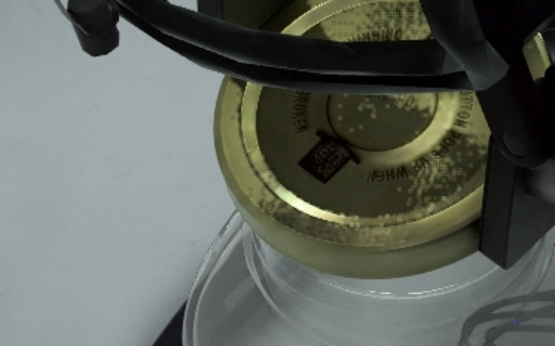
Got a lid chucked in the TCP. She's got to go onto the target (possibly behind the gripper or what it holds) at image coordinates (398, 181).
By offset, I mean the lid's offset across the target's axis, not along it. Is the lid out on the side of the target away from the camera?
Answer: Yes
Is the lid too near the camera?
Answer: No
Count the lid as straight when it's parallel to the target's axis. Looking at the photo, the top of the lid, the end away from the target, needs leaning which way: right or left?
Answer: right
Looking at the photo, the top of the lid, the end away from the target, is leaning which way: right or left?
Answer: left
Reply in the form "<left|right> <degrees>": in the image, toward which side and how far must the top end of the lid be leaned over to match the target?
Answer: right 10
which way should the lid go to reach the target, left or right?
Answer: right
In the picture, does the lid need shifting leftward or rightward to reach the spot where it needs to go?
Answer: It needs shifting rightward.
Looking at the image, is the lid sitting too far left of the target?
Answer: Yes
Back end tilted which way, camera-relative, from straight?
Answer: Toward the camera.
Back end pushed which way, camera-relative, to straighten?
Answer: Away from the camera.
